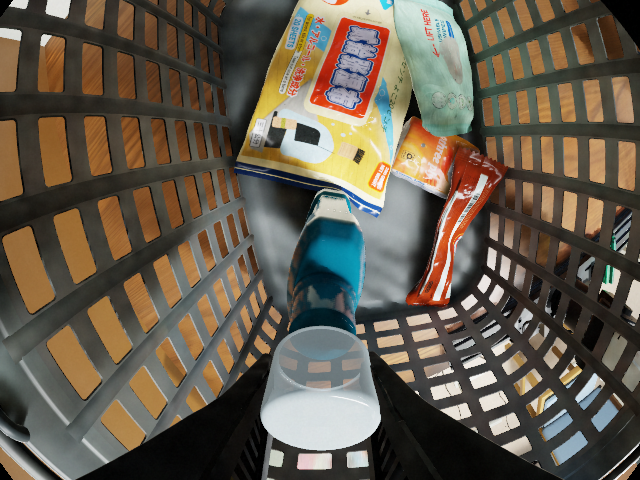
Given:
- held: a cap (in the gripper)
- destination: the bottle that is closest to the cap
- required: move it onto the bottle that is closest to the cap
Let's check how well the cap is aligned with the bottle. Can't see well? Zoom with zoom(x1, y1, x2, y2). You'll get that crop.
zoom(230, 260, 430, 460)
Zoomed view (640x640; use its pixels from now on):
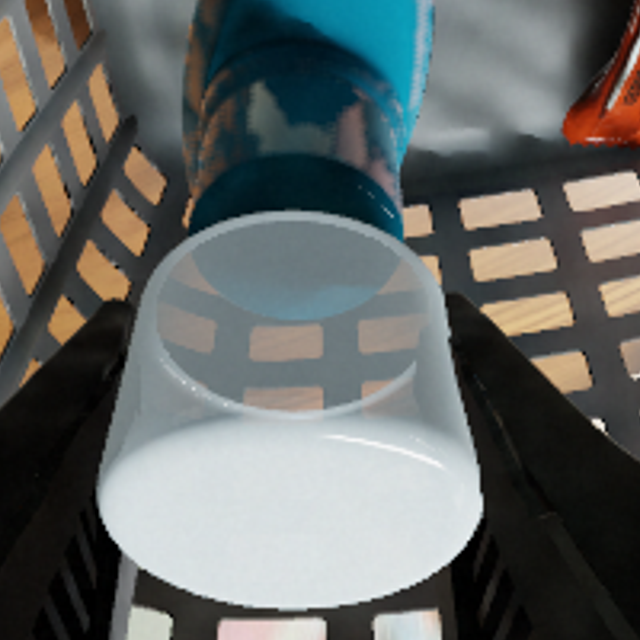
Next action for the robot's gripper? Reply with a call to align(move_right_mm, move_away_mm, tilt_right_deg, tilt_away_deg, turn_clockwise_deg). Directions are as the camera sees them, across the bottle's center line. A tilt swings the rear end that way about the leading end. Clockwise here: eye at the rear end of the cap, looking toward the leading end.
align(-0.1, -1.5, -1, 0, 0)
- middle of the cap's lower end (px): [293, 326]
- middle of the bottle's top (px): [295, 249]
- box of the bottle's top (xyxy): [187, 160, 403, 325]
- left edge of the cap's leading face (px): [140, 318]
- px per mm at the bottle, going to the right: 8.5
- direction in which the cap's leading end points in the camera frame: [0.02, -0.32, 0.95]
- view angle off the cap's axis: 45°
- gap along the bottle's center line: 11.7 mm
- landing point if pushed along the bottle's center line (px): [296, 258]
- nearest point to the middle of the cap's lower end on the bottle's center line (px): [292, 316]
